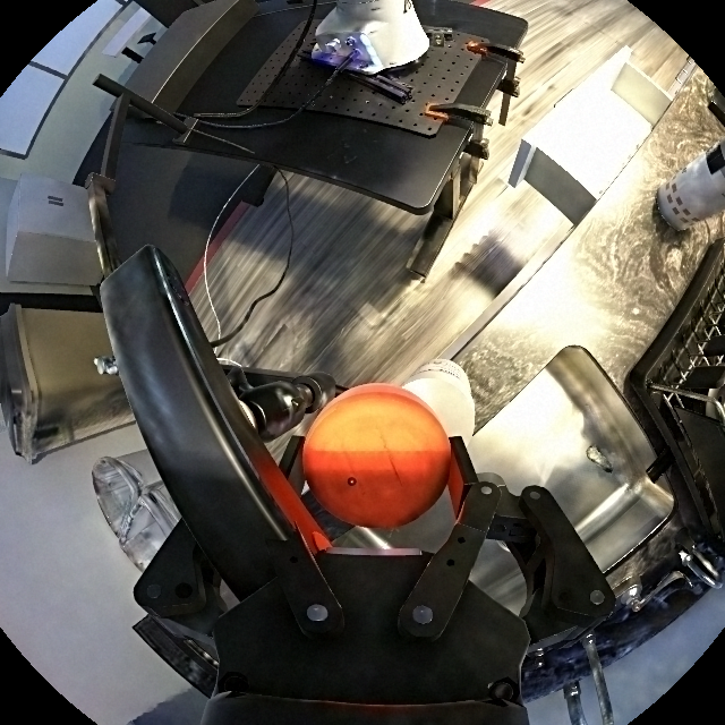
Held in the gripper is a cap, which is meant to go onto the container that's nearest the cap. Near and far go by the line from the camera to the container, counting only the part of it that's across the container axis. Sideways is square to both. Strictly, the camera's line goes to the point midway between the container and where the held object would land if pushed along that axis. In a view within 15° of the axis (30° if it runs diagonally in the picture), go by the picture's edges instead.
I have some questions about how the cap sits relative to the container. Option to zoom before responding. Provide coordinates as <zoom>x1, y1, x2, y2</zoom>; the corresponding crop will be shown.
<zoom>240, 320, 530, 610</zoom>
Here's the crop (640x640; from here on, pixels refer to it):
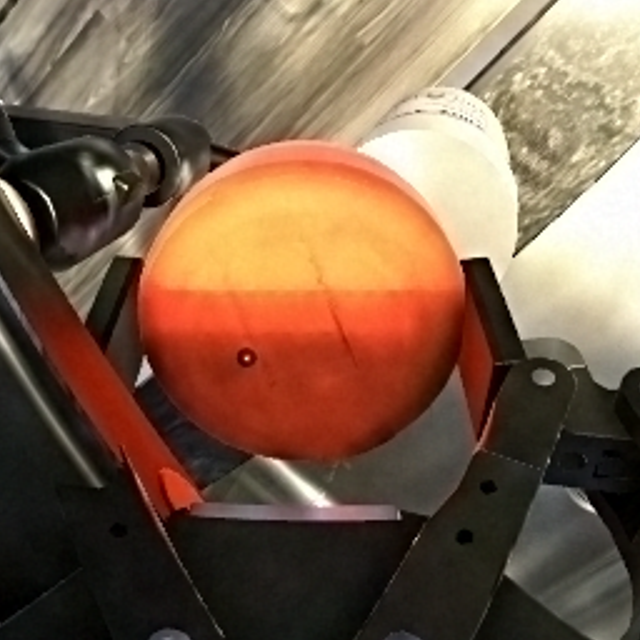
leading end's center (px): (304, 279)
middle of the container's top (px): (417, 229)
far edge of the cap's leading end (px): (253, 391)
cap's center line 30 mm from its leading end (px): (301, 329)
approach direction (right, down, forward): [0.28, -0.09, 0.96]
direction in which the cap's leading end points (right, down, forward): [0.07, -0.10, 0.99]
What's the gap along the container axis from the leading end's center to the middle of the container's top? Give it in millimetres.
Unclear at this size: roughly 47 to 70 mm. A closer look would help.
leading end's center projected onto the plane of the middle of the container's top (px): (343, 221)
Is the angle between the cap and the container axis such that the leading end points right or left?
left
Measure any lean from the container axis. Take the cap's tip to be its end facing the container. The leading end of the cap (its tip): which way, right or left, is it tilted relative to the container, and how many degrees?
Left, 12°
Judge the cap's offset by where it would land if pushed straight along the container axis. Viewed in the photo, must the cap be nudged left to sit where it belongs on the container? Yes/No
No
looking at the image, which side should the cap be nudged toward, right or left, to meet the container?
right
